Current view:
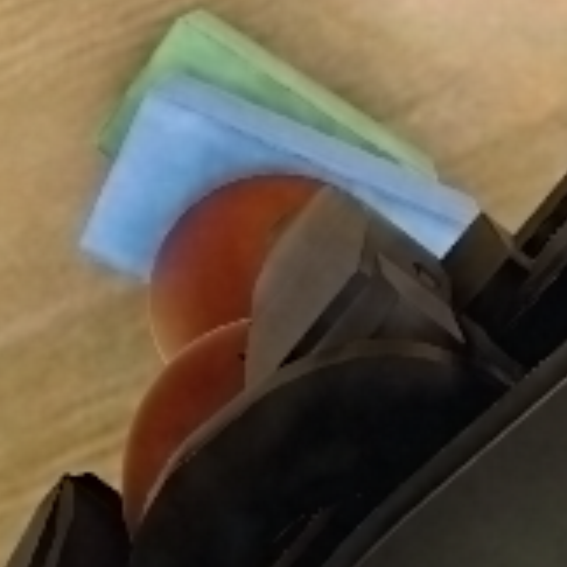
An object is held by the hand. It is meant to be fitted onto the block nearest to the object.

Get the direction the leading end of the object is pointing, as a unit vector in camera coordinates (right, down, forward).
[0.03, -0.12, 0.99]
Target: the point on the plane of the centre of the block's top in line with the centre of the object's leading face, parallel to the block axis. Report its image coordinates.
[282, 286]
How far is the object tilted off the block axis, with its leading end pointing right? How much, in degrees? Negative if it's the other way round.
-3.9
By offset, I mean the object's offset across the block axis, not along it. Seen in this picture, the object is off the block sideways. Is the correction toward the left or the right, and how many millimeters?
Toward the left, 1.7 mm
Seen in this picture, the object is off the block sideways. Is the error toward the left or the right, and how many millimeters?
Toward the right, 1.7 mm
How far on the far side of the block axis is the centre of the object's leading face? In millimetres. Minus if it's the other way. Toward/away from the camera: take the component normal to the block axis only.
6.2
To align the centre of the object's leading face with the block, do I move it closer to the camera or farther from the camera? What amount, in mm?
closer, 6.2 mm
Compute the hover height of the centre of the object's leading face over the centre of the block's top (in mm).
6.1 mm
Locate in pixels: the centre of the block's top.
[280, 246]
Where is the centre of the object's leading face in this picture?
[279, 298]
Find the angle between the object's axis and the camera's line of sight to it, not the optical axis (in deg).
18.4°
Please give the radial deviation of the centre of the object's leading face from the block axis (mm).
6.5 mm
